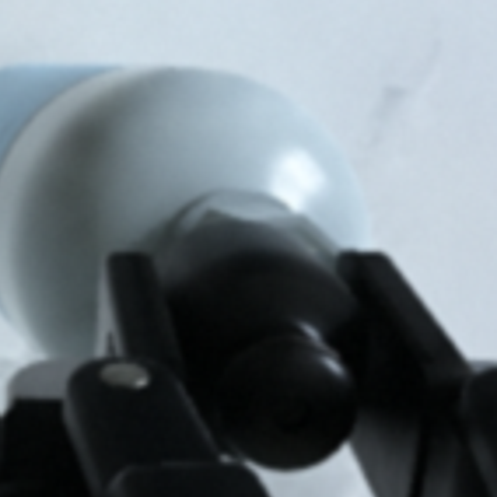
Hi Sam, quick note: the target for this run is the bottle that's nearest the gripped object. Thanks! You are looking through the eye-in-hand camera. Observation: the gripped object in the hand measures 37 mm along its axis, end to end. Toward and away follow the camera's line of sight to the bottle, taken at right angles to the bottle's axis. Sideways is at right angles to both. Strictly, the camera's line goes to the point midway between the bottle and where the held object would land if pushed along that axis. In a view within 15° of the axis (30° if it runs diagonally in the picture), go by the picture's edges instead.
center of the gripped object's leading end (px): x=232, y=313
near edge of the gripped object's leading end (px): x=145, y=269
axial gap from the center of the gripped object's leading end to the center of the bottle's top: 7.0 mm
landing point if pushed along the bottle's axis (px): x=215, y=304
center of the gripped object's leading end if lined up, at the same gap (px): x=298, y=297

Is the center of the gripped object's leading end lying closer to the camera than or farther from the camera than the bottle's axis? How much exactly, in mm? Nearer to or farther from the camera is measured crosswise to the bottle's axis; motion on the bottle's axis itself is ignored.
closer, 7.8 mm

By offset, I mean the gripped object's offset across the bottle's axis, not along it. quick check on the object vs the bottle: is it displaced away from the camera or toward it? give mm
toward the camera, 7.8 mm

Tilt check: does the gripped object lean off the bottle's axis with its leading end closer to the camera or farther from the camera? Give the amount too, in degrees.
farther, 6°
